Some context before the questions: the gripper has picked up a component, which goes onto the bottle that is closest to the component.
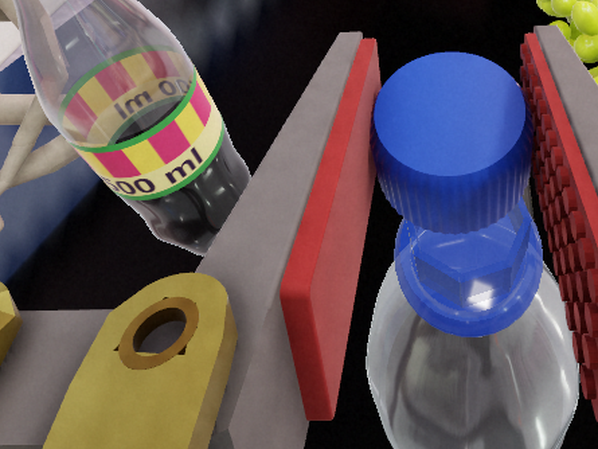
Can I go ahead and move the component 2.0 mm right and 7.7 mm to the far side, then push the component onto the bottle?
No. That move goes the wrong way. Move the component 2.0 mm right and 7.7 mm to the near side. Then slide it straight on.

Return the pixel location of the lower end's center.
x=453, y=157

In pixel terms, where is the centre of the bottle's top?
x=466, y=212

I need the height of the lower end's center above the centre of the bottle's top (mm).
7.2 mm

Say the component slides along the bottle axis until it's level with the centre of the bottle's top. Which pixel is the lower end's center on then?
x=454, y=176

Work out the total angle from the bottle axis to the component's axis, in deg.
1°
